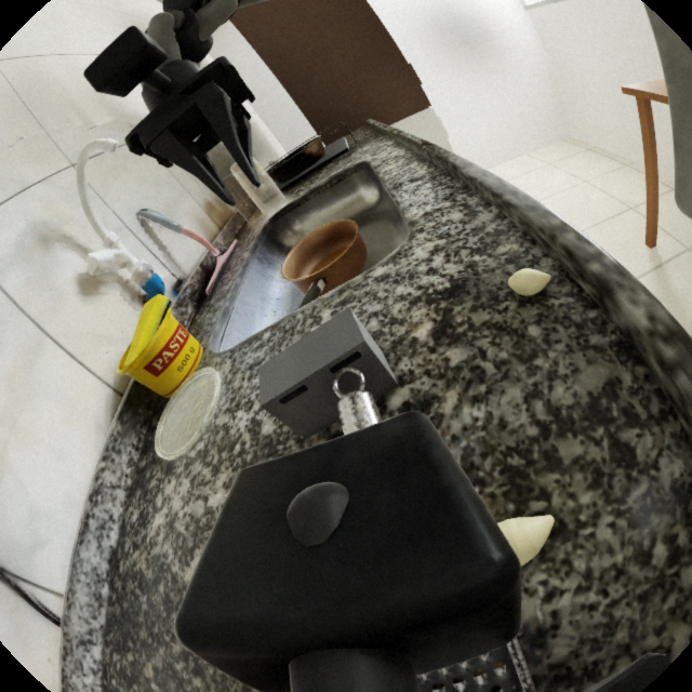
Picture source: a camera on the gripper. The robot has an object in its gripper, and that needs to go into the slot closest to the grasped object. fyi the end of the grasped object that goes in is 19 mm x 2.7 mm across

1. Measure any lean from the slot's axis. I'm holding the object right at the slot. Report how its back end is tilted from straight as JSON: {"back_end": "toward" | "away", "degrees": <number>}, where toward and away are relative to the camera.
{"back_end": "away", "degrees": 6}

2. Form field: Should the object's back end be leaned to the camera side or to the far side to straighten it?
The back end should be leaned 6° to the camera side.

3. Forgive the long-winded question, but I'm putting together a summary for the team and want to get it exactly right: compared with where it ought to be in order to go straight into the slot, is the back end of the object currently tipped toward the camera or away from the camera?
Away

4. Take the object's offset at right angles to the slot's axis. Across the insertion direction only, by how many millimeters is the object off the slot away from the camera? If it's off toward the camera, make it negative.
+2.3 mm

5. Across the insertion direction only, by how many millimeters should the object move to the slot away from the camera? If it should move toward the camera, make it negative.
-2.3 mm

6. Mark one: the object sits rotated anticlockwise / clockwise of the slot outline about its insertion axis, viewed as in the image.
clockwise

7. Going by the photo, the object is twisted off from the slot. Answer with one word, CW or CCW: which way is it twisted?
CW

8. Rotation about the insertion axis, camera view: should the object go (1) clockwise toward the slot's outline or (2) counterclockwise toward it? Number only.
2

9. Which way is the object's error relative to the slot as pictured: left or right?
Left
